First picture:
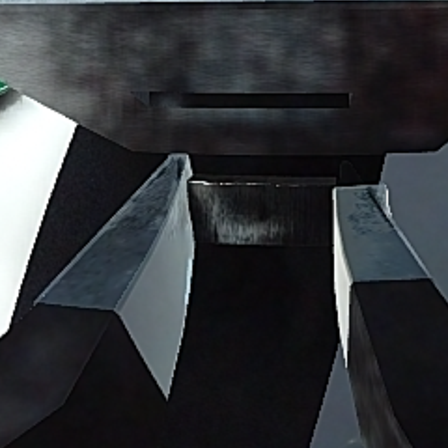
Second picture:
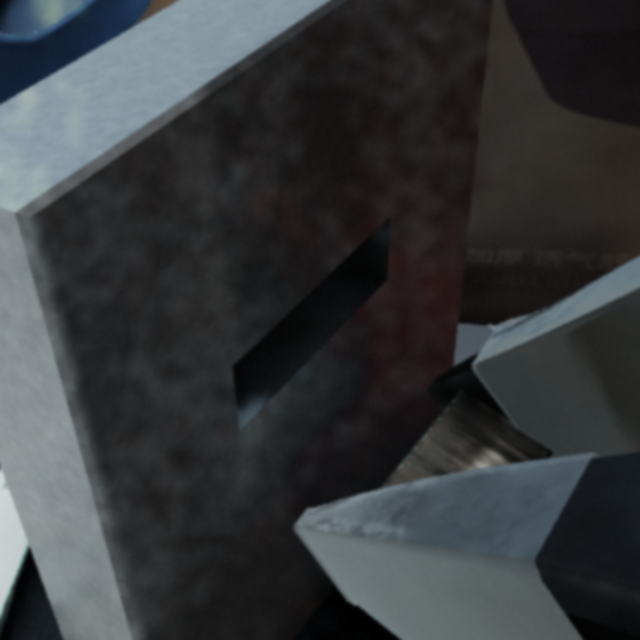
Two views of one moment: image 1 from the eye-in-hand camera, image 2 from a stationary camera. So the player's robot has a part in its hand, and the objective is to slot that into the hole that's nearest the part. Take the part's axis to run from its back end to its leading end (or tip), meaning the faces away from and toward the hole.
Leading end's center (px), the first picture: (257, 178)
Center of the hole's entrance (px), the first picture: (242, 101)
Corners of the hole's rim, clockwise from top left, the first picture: (128, 91), (352, 92), (349, 108), (148, 106)
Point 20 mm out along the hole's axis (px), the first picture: (239, 228)
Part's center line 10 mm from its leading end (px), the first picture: (258, 228)
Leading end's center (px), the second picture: (394, 469)
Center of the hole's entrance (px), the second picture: (318, 318)
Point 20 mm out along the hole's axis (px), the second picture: (494, 381)
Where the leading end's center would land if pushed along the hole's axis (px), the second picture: (321, 434)
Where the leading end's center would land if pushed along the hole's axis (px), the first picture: (258, 126)
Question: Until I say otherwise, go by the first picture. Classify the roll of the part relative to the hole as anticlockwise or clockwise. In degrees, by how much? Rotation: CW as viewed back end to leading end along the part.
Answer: Anticlockwise, 1°
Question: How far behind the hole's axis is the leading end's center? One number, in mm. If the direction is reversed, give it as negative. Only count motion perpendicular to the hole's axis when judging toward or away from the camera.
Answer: 20.9
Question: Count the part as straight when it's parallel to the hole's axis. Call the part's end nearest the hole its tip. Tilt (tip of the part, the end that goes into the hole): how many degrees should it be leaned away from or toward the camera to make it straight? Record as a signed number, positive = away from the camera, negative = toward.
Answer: 19°
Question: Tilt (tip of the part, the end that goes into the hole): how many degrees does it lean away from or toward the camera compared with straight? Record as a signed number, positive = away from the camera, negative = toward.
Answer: -19°
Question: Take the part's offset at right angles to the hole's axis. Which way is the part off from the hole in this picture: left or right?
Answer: right
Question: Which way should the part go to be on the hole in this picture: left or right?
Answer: left
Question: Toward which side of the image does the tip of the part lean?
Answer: Left
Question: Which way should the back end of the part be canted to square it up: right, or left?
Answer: It should be canted left.
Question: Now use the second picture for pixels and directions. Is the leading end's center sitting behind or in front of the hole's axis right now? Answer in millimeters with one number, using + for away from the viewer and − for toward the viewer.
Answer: 15.9
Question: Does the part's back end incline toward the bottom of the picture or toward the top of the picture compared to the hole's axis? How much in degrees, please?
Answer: Down, 13°
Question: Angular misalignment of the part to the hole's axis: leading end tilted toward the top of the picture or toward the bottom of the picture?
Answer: Up
